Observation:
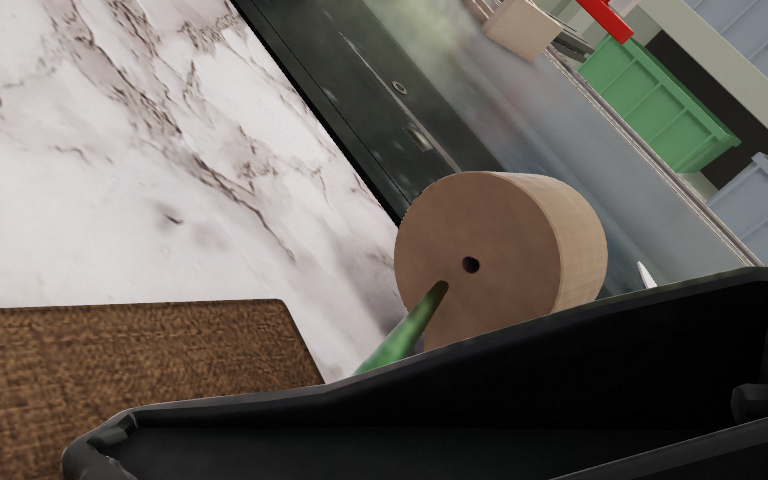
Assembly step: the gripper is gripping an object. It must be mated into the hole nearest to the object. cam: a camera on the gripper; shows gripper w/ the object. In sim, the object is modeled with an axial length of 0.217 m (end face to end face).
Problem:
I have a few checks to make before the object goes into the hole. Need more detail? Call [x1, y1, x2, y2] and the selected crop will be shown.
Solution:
[340, 180, 520, 360]
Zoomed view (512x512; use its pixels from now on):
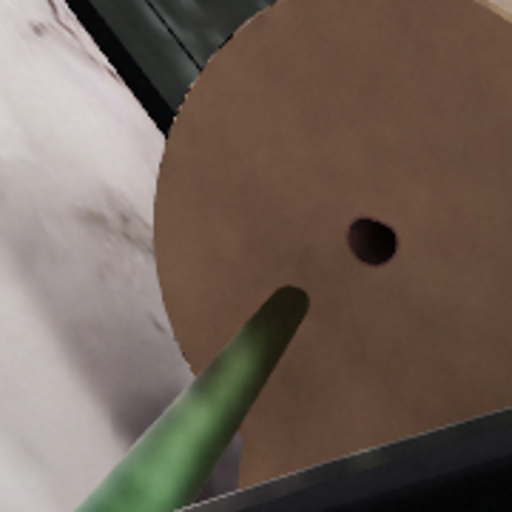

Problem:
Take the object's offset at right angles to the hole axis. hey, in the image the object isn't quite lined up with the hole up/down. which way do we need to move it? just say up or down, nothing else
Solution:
up

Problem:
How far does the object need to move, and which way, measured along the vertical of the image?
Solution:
2.9 mm toward the top

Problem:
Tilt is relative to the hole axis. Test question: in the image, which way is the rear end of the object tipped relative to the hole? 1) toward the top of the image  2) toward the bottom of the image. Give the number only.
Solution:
2

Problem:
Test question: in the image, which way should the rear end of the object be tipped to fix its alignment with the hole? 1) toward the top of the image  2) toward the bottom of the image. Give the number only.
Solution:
1

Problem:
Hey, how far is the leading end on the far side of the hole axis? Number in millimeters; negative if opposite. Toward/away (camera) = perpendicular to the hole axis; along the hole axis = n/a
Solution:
-0.2

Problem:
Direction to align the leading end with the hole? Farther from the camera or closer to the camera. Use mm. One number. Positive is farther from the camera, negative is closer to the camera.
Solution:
0.2

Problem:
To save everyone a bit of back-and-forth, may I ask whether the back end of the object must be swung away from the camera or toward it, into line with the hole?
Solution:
Away

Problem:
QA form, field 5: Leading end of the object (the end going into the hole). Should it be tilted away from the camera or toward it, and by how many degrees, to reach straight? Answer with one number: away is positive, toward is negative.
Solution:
-13°
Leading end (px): (295, 295)
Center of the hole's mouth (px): (371, 242)
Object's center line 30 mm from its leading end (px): (191, 447)
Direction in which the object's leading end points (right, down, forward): [0.31, -0.27, 0.91]

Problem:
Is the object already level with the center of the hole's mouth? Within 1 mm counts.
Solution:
No
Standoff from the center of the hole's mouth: 15.3 mm
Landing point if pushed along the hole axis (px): (381, 274)
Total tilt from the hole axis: 20°
